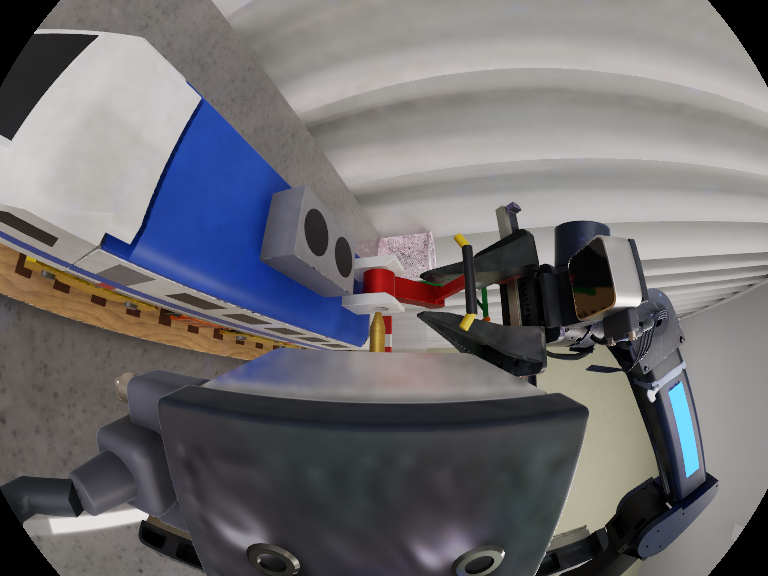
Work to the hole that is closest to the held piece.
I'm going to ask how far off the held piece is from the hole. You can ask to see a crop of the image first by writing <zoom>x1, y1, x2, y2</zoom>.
<zoom>330, 270, 430, 370</zoom>
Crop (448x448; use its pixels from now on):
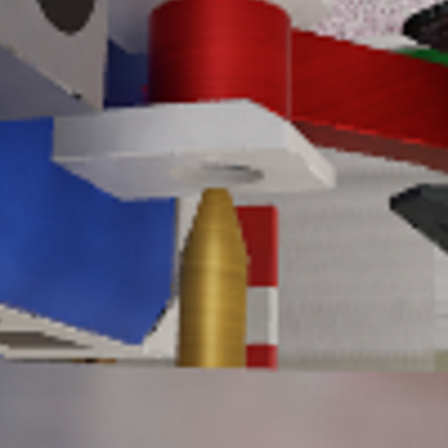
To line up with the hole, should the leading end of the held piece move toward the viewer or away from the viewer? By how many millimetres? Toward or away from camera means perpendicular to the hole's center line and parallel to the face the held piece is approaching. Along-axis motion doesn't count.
Hard to tell from this view: somewhere between 2 mm away and 12 mm away. A closer look or another angle would help.
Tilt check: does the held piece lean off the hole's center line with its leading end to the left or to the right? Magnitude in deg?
1 deg left
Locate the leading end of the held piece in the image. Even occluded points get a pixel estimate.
[216, 190]
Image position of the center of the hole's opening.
[217, 173]
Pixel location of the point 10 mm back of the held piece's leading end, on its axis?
[213, 274]
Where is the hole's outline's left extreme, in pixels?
[175, 171]
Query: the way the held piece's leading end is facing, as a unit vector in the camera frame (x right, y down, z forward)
[0.03, -0.96, 0.27]
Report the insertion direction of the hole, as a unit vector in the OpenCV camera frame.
[0.04, -0.95, 0.30]
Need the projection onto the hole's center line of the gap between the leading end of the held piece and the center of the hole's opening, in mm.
3
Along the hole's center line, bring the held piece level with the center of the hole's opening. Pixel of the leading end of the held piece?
[217, 166]
